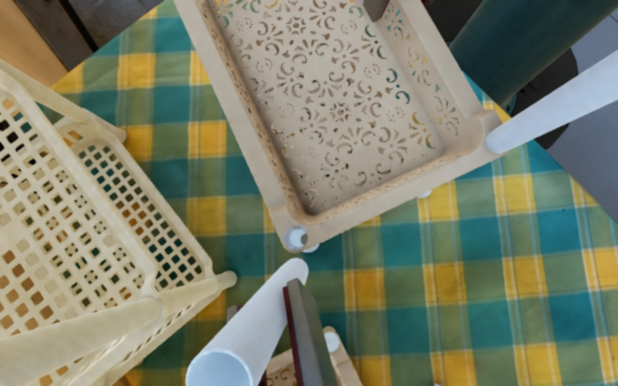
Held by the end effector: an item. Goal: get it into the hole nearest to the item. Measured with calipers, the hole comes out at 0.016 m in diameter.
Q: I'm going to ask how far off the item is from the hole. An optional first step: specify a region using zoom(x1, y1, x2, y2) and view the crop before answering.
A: zoom(230, 210, 390, 370)
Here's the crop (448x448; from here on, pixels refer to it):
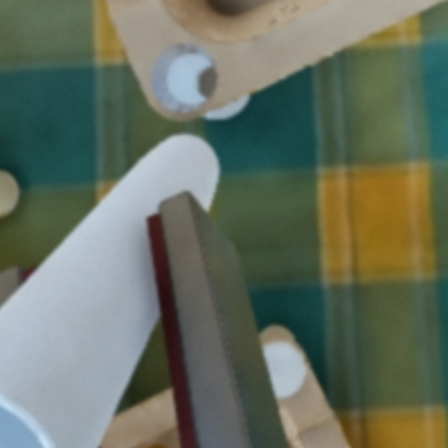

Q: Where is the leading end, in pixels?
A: (185, 168)

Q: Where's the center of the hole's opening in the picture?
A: (184, 77)

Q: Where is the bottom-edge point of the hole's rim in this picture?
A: (184, 112)

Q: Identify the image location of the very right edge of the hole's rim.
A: (218, 77)

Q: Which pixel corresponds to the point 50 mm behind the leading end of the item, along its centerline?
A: (135, 241)

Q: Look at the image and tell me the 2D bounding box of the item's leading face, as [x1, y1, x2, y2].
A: [150, 133, 219, 203]

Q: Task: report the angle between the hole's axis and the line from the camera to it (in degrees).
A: 4°

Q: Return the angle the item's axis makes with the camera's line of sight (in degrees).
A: 16°

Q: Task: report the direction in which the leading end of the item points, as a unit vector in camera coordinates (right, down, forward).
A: [0.12, -0.01, 0.99]

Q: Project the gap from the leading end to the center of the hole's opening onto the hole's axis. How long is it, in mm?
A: Can't tell exactly from nearly end-on: probably 7 to 30 mm. A look from the side would help.

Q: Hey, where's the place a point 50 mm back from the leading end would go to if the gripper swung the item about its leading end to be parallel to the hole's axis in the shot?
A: (166, 192)

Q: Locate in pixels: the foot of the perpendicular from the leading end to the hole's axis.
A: (179, 76)

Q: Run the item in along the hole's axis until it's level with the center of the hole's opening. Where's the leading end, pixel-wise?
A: (189, 163)

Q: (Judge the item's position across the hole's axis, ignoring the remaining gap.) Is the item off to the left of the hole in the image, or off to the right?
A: It's off to the right.

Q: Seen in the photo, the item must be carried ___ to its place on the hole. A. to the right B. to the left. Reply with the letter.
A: B

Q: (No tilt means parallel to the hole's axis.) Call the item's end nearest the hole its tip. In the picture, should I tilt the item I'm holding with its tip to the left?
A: Yes

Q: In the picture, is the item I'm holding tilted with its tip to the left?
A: No

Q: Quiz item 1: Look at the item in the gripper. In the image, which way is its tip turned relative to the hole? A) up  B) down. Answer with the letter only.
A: A

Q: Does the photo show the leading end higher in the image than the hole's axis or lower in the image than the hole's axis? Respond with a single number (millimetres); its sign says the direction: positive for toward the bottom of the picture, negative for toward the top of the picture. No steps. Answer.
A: 20.0

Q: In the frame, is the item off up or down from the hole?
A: down
